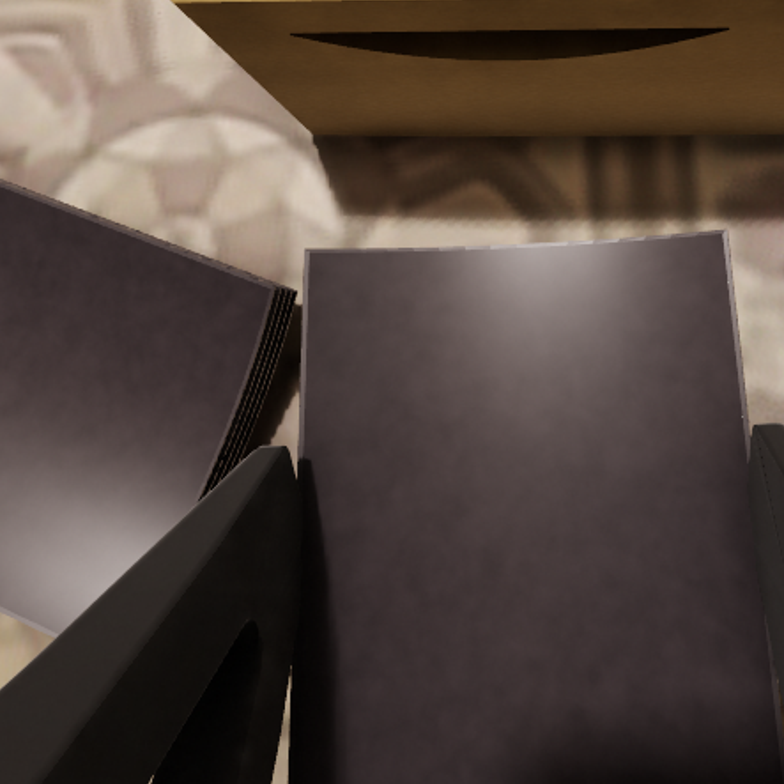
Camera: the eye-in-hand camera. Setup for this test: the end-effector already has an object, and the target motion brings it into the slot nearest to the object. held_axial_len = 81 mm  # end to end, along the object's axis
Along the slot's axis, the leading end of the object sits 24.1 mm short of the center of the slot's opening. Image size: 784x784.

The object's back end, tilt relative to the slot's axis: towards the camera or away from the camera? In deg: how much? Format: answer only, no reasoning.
1.7 deg away
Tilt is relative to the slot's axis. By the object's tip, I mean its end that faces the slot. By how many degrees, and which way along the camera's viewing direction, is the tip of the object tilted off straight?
1.7° toward the camera
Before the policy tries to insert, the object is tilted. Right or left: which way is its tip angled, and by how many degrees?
Left, 2.7 degrees
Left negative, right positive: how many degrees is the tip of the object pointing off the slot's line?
-2.7°
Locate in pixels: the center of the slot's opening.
[509, 46]
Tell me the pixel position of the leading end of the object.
[515, 241]
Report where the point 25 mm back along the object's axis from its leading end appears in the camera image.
[524, 472]
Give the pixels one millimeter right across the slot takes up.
8.0
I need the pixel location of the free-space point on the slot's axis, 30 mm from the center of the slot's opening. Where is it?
[506, 291]
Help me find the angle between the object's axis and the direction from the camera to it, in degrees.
83.5
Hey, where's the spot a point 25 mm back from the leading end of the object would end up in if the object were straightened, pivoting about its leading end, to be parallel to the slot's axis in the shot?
[513, 473]
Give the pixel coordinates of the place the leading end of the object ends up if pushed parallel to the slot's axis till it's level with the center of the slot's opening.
[516, 50]
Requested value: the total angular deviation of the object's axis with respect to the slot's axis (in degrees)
3.2
